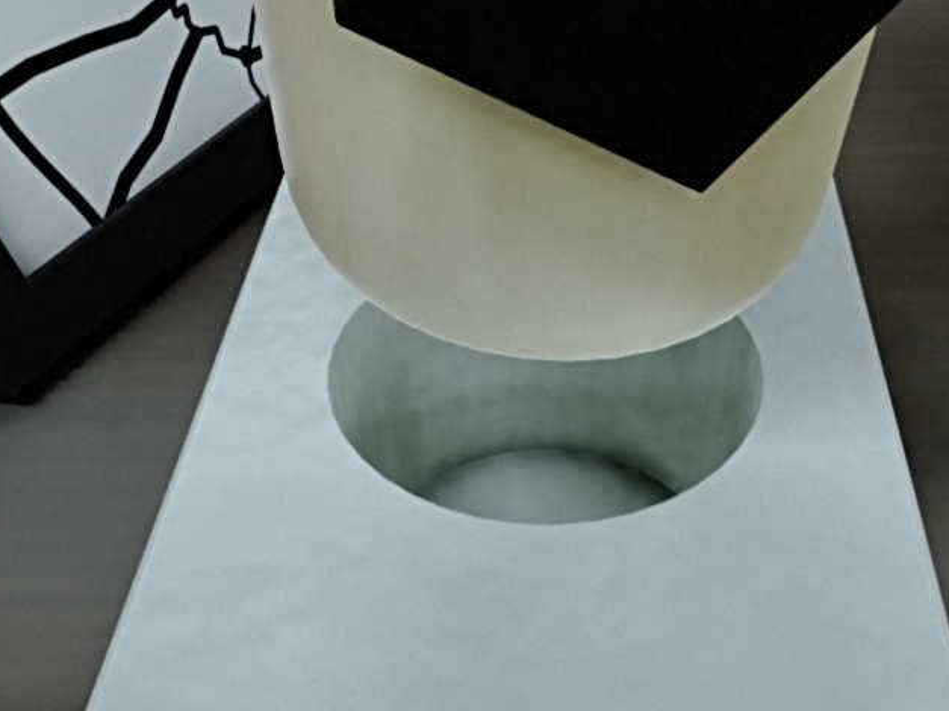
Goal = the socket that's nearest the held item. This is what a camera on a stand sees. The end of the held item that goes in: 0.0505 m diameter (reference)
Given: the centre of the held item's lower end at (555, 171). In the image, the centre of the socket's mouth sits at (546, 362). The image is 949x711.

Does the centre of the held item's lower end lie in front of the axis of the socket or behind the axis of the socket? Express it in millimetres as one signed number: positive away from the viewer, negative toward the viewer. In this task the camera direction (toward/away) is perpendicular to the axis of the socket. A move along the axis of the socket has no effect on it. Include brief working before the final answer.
Lower end at (555, 171), socket at (546, 362)
Gap along the axis ≈ 30.8 mm
Pushed straight in, it lands at (553, 406)
Its miss has a component of 43.8 px toward the viewer
Scale that way ≈ 5.7 px/mm
Offset = 43.8 / 5.7 = 7.7 mm
Answer: -7.7
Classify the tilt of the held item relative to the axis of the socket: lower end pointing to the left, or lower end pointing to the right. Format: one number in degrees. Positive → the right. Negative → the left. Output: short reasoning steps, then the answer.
Lower end at (555, 171)
10 mm back along its center line: (560, 85)
If it were straight, that would be at (556, 74)
The difference has a component of 4.0 px to the right
At about 11.1 px/mm, that's 4.0 / 11.1 = 0.4 mm
Its upper end leans asin(0.4 / 10) = 2° that way, so its lower end points to the left
Answer: -2
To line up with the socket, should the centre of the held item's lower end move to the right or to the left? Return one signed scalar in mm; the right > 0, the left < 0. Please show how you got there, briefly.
Lower end at (555, 171), socket at (546, 362)
Gap along the axis ≈ 30.8 mm
Pushed straight in, it lands at (553, 406)
Its miss has a component of 7.5 px to the right
Scale that way ≈ 8.6 px/mm
Offset = 7.5 / 8.6 = 0.9 mm
Answer: -0.9
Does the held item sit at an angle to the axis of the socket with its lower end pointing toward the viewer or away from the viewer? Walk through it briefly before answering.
If it were straight, the held item would be seen about 59° from end-on
It's seen about 49° from end-on
Its upper end leans 59 - 49 = 10° toward the viewer, so its lower end points away from the viewer
Answer: Away
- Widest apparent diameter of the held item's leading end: 517 px
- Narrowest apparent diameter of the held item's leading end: 347 px
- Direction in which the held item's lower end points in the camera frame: [-0.05, 0.60, 0.80]
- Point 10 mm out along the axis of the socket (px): (546, 295)
